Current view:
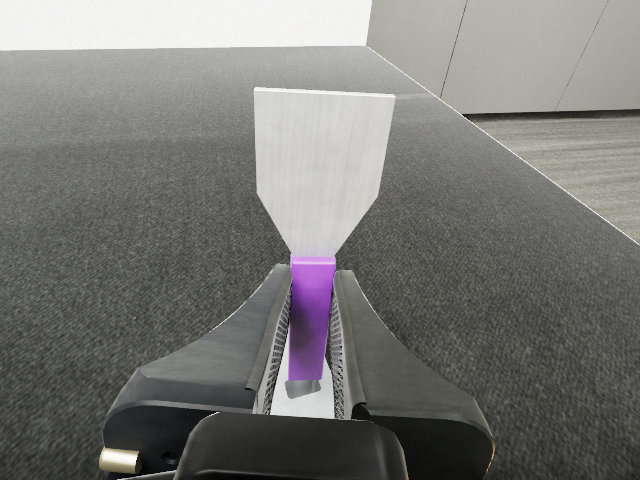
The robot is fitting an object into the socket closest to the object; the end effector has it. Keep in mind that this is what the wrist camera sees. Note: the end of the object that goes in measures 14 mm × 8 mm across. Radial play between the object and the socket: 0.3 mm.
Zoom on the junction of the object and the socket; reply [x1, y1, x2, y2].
[170, 290, 330, 450]
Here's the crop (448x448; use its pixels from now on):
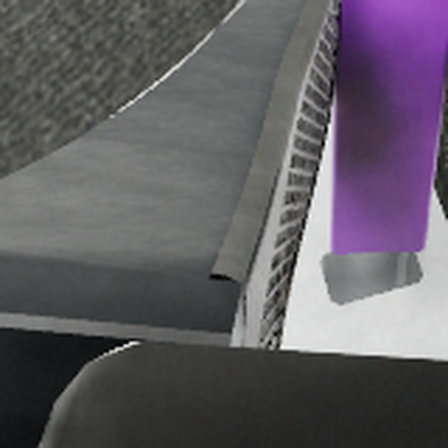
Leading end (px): (376, 232)
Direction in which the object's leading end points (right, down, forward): [-0.07, 0.80, 0.59]
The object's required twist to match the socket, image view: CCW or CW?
CCW
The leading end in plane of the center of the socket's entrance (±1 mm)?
No
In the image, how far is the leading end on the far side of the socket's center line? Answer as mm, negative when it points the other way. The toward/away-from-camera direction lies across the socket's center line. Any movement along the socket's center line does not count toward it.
-0.2
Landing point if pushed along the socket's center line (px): (373, 269)
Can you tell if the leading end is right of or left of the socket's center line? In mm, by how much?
Right, 0.3 mm
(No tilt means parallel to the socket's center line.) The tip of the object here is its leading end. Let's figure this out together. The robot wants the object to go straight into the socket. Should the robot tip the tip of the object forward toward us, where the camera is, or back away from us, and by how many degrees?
Back away from us, 4.8 degrees.
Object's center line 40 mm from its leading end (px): (391, 39)
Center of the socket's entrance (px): (371, 268)
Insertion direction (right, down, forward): [-0.07, 0.75, 0.66]
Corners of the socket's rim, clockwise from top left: (317, 255), (407, 231), (425, 281), (332, 307)
